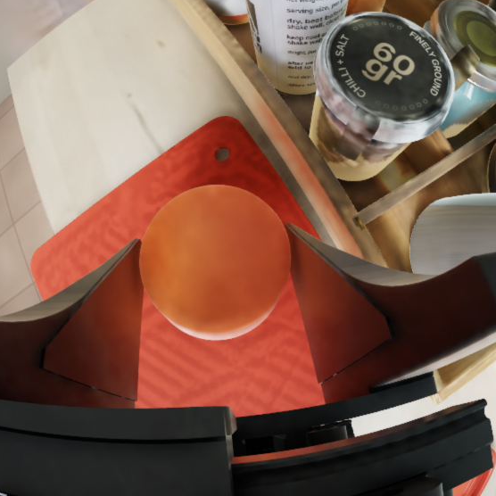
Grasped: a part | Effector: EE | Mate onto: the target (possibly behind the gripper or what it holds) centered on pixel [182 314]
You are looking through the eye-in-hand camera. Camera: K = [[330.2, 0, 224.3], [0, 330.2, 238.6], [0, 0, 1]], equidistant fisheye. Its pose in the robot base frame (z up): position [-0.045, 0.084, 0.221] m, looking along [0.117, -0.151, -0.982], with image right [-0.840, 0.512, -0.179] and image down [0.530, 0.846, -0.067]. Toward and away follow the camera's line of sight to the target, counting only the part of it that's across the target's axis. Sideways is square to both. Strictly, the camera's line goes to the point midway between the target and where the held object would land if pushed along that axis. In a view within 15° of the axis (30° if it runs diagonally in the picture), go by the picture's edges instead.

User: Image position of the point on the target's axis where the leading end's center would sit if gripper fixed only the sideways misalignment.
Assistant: (174, 318)
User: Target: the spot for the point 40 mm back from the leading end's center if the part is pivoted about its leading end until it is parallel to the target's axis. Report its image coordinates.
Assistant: (197, 274)
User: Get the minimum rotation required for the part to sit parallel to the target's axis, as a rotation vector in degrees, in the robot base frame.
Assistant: [-7, 12, 0]
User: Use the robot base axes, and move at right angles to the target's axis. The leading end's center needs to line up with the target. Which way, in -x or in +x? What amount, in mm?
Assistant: +x, 34.2 mm
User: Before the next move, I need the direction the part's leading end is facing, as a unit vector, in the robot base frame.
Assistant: [0.21, 0.12, -0.97]
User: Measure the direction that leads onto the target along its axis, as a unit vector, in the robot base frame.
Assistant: [0.00, 0.00, -1.00]
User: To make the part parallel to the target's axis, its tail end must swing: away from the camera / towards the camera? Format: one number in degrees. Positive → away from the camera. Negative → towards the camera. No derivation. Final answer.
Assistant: +10.8
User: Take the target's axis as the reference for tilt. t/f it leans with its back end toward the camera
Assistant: true
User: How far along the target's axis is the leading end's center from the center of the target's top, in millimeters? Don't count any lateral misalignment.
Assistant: 13.6 mm
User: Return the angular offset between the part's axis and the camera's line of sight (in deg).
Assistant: 11.7 degrees
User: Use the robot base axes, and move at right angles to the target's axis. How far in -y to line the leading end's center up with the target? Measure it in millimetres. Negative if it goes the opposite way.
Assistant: -10.2
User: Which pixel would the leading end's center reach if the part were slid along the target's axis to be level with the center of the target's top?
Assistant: (221, 271)
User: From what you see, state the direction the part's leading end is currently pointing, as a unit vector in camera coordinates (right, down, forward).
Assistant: [0.06, 0.28, 0.96]
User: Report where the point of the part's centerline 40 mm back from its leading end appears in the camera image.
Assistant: (208, 254)
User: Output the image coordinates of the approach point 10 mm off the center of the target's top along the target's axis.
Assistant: (176, 317)
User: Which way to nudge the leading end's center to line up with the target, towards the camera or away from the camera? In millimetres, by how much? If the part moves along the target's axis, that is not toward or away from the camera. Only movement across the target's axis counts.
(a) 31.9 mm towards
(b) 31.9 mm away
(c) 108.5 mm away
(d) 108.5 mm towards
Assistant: b
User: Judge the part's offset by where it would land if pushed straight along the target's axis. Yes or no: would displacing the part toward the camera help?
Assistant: No
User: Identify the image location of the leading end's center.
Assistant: (216, 272)
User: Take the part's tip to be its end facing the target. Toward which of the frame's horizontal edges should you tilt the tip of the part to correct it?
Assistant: Toward the top edge
